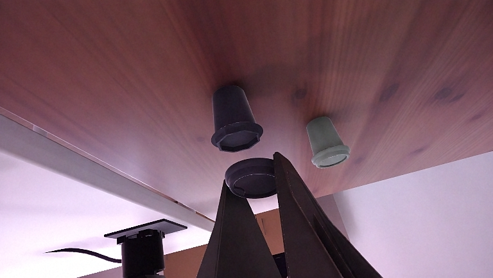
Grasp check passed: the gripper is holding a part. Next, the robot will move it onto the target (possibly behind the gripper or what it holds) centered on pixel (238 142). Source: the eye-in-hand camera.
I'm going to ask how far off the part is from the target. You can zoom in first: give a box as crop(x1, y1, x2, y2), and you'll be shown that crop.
crop(180, 90, 330, 240)
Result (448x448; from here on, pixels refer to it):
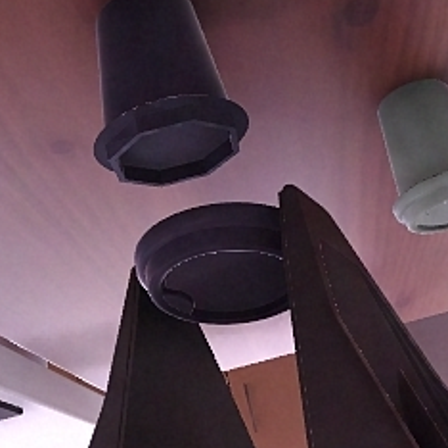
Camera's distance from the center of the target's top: 18.0 cm
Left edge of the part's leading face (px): [135, 264]
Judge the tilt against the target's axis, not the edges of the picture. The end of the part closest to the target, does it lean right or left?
It leans right.
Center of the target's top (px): [175, 156]
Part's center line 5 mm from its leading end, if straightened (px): [234, 279]
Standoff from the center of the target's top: 29.5 mm
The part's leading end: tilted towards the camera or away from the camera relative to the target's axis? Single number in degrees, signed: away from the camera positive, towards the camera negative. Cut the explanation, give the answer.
12
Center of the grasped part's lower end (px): [228, 254]
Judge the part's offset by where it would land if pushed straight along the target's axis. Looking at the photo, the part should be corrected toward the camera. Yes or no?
No
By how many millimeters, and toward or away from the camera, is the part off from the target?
12.6 mm toward the camera.
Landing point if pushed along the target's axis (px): [195, 123]
